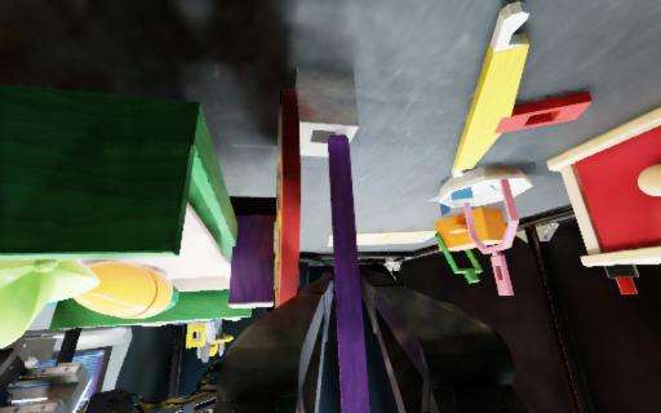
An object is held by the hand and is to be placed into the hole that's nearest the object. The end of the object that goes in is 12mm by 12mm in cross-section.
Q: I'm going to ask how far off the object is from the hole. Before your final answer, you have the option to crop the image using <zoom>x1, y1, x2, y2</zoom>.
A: <zoom>290, 80, 420, 210</zoom>
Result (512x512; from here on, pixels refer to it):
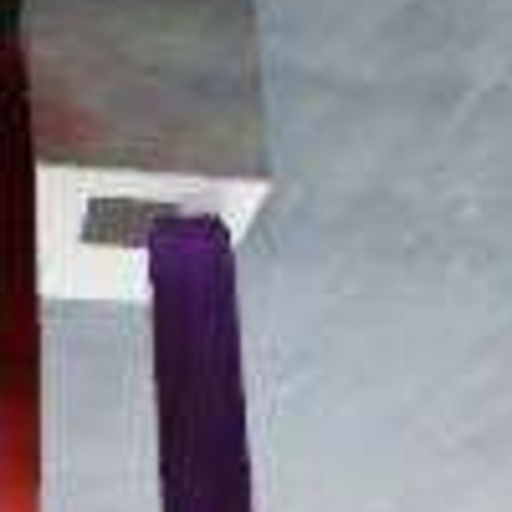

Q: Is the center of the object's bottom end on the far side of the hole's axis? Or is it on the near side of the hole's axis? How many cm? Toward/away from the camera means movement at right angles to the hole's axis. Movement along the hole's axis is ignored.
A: Far side, 0.17 cm

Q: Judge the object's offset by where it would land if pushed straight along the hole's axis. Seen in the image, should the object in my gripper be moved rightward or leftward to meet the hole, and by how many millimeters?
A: Leftward, 8.6 mm

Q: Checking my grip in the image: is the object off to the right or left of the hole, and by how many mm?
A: Right, 8.6 mm

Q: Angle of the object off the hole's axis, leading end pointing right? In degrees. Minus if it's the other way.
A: 0

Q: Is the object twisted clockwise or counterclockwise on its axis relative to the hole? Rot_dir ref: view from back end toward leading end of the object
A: Counterclockwise

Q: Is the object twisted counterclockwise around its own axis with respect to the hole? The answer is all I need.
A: Yes

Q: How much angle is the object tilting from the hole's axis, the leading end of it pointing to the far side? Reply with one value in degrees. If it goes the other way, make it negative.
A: -2
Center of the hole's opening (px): [128, 224]
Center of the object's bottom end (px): [187, 230]
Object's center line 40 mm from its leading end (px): [204, 491]
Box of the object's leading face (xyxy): [152, 210, 223, 248]
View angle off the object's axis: 61 degrees
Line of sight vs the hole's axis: 58 degrees
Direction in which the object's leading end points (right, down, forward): [-0.05, -0.96, 0.26]
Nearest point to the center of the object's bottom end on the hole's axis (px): [128, 227]
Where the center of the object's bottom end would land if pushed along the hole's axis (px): [187, 226]
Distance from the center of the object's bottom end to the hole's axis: 0.88 cm
